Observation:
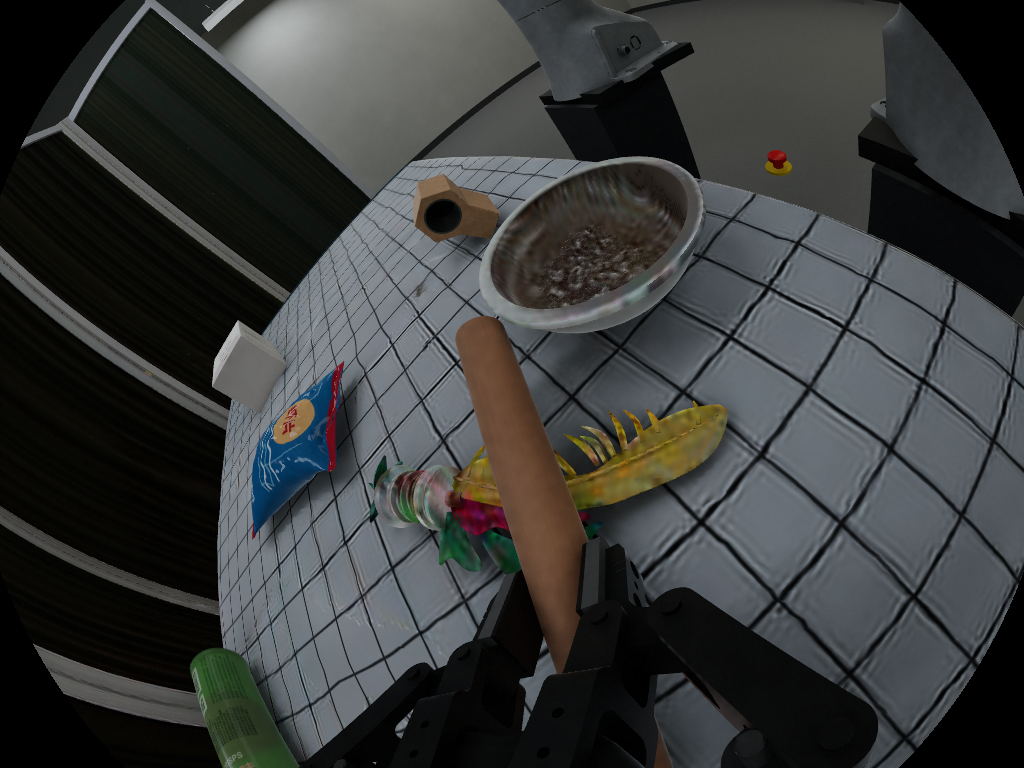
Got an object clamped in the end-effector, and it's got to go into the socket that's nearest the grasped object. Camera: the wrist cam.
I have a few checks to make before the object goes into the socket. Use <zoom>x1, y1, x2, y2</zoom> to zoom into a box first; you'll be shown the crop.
<zoom>200, 180, 610, 590</zoom>
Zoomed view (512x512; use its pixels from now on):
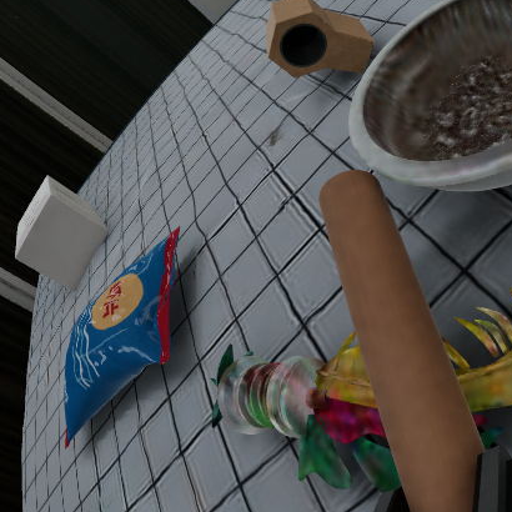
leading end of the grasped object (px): (349, 193)
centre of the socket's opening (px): (303, 45)
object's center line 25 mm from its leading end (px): (364, 237)
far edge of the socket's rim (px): (309, 64)
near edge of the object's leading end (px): (342, 170)
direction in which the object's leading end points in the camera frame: [-0.28, -0.77, 0.58]

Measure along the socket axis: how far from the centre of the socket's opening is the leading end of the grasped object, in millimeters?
Hard to tell from this far: about 156 to 192 mm. A closer look would help.
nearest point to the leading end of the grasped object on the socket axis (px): (350, 192)
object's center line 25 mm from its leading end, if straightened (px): (362, 233)
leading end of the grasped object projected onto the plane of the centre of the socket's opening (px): (302, 46)

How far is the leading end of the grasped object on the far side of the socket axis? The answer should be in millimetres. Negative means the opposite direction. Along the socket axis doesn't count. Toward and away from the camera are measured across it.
+0.2

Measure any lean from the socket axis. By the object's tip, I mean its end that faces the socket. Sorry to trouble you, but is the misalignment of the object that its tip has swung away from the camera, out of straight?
No

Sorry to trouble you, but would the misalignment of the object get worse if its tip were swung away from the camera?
No
